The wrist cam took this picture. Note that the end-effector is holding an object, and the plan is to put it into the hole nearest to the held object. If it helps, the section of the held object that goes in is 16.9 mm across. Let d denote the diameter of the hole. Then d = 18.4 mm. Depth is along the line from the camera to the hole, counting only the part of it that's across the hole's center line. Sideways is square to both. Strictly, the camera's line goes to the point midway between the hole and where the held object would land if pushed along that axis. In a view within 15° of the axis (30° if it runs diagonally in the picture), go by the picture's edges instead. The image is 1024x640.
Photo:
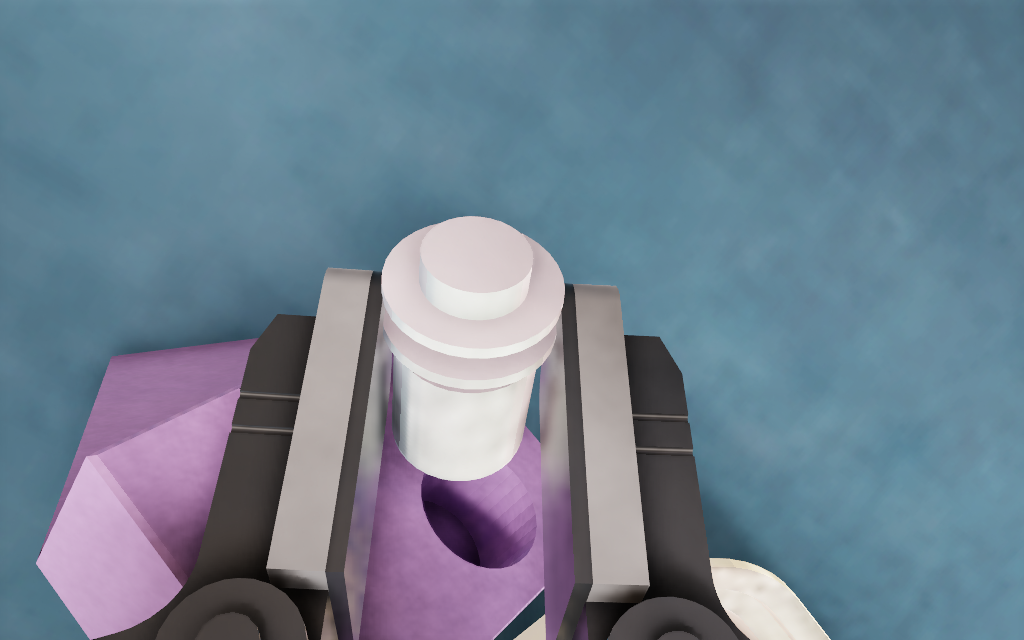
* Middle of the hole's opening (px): [480, 505]
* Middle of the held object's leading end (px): [457, 432]
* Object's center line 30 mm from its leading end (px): [476, 263]
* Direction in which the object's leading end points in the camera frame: [-0.11, 0.69, 0.72]
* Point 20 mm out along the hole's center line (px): [560, 432]
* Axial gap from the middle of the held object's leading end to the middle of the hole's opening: 10.0 mm
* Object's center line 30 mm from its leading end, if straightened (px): [588, 292]
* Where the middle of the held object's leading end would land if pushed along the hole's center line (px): [421, 469]
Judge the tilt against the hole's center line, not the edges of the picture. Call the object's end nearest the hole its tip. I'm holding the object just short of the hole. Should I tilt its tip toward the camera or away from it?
Toward the camera.
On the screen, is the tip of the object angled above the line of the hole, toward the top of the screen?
No
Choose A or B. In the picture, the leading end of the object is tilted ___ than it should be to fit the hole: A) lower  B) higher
A
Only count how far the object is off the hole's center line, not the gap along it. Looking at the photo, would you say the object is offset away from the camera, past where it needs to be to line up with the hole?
No
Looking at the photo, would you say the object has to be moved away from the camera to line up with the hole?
Yes
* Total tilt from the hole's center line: 25°
